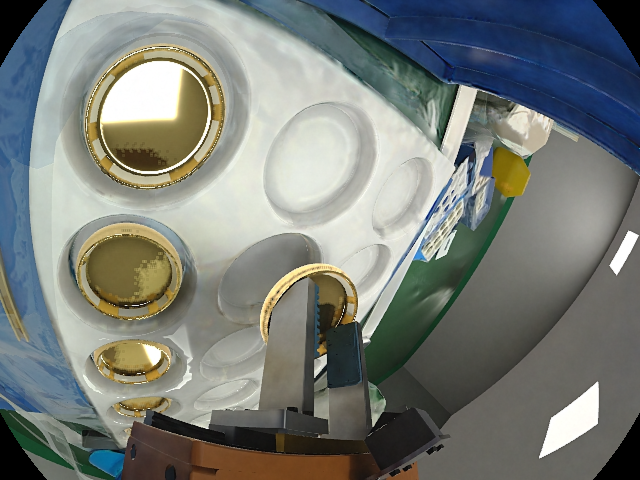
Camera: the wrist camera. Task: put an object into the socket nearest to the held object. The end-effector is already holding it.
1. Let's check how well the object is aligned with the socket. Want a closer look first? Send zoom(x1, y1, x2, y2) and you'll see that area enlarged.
zoom(160, 160, 410, 410)
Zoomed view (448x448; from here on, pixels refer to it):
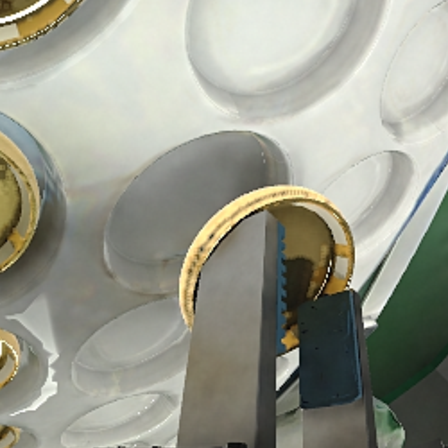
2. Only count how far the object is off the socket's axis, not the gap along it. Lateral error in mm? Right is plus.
6.9 mm
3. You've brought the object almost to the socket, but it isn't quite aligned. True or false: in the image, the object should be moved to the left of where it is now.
True
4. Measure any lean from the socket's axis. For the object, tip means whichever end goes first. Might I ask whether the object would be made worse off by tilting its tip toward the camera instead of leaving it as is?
No
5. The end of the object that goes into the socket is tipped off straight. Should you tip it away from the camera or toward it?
toward
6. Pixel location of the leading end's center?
(265, 272)
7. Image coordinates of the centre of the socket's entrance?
(205, 222)
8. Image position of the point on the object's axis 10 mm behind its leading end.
(280, 285)
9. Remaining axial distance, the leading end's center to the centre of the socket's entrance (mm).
34.3 mm
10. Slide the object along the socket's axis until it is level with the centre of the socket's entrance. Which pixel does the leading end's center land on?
(219, 211)
